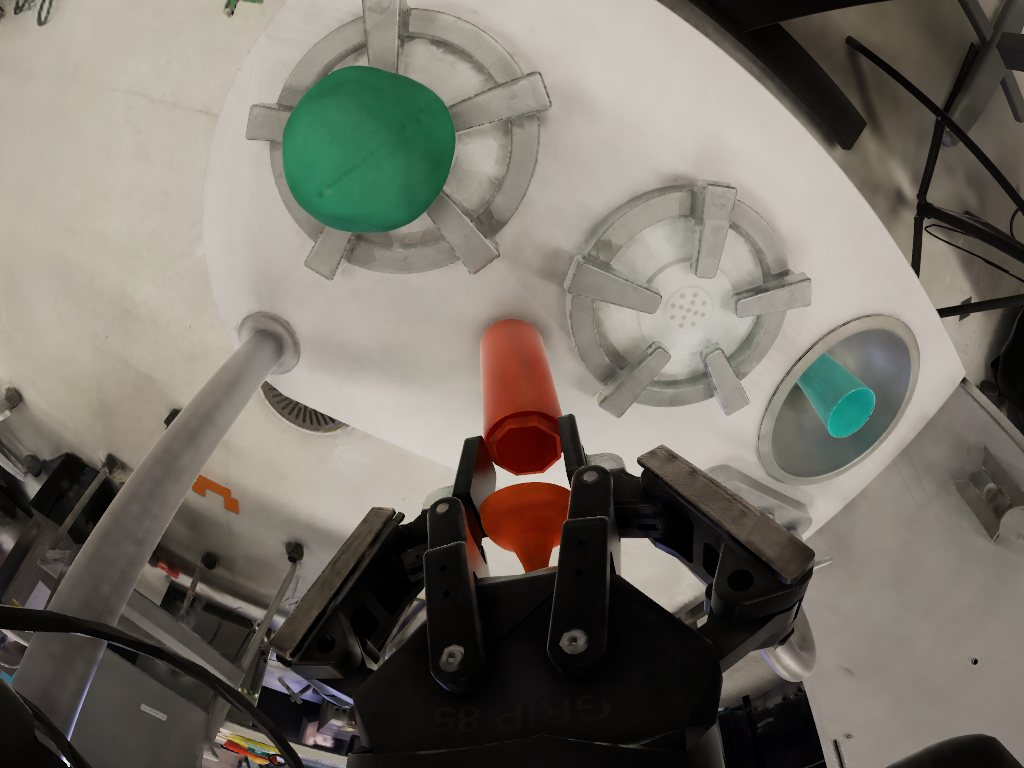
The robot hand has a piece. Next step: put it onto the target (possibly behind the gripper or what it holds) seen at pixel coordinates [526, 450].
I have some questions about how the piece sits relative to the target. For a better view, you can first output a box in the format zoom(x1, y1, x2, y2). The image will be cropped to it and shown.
zoom(410, 350, 670, 610)
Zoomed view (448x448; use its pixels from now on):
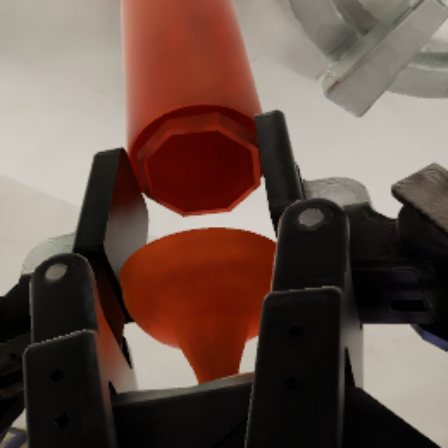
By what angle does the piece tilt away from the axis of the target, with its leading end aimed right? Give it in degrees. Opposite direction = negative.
-1.5
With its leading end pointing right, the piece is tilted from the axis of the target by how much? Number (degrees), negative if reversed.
-1.5
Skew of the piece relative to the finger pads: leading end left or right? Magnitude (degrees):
Right, 0.8°
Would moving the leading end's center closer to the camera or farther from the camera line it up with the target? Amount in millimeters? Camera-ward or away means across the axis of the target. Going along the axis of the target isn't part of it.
Closer, 0.8 mm
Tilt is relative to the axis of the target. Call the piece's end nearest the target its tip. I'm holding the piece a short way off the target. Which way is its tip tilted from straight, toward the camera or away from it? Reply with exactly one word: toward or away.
toward
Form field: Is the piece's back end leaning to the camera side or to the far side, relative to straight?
The back end leans 5.9° to the far side.
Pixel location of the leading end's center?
(205, 277)
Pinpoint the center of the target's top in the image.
(200, 173)
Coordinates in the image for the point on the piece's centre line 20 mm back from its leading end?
(211, 364)
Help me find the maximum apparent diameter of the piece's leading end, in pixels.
174 px
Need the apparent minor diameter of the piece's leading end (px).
95 px
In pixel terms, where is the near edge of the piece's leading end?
(203, 225)
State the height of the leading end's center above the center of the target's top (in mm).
30.6 mm
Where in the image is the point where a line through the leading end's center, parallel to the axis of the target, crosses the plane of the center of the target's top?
(201, 175)
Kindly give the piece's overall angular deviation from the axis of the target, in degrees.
6.1°
